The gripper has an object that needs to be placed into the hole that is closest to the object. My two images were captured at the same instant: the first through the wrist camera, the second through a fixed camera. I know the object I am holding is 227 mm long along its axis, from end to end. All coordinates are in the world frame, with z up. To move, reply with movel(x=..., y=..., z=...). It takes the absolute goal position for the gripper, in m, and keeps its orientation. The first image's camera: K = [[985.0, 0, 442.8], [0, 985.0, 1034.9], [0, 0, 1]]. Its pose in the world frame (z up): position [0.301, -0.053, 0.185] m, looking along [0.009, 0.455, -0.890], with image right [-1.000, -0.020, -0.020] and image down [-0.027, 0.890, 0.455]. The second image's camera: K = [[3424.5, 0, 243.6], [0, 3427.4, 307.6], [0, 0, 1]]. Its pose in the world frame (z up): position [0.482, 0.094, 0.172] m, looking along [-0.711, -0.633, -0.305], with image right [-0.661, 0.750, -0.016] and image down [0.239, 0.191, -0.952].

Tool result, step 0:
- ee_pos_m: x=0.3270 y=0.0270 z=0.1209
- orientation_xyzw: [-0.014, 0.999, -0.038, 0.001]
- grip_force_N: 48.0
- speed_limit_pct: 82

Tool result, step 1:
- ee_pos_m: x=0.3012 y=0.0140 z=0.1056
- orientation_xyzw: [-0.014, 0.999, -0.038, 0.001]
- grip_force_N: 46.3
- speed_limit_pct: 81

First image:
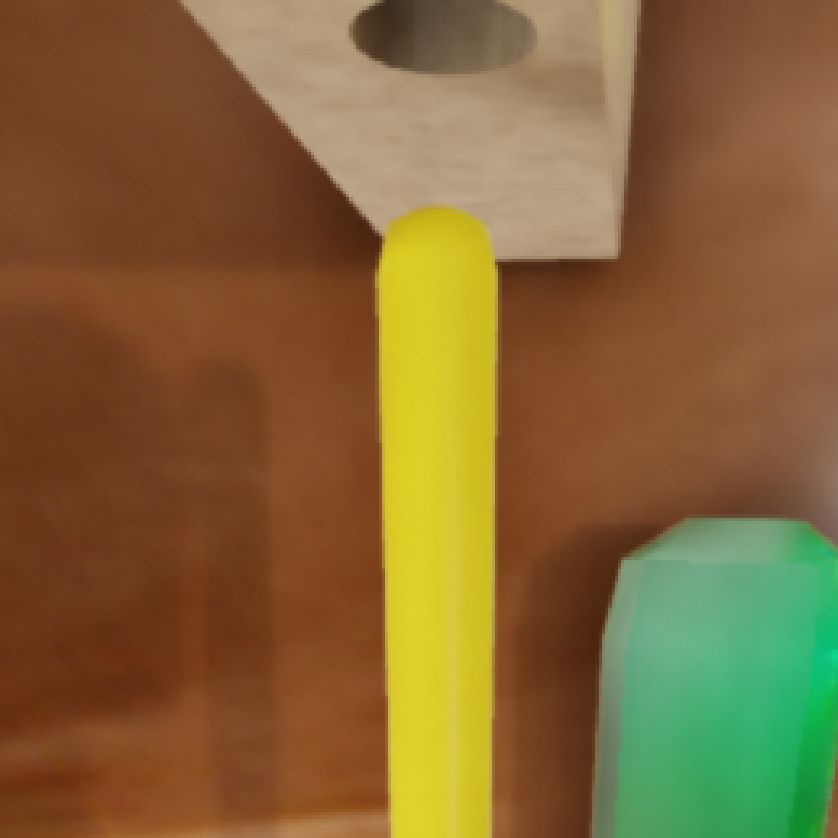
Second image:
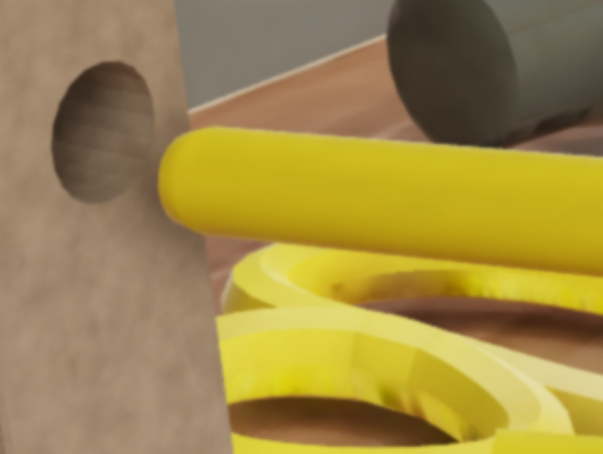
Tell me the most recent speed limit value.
81%

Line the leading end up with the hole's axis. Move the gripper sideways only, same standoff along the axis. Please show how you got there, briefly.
Now at x=0.3012 y=0.0140 z=0.1056
Move by x=-0.0003 y=0.0000 z=0.0021
x: 0.3012 - 0.0003 = 0.3009
y: 0.0140 + 0.0000 = 0.0140
z: 0.1056 + 0.0021 = 0.1077
Final answer: movel(x=0.3009, y=0.0140, z=0.1077)

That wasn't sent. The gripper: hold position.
movel(x=0.3012, y=0.0140, z=0.1056)

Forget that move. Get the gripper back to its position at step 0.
movel(x=0.3270, y=0.0270, z=0.1209)
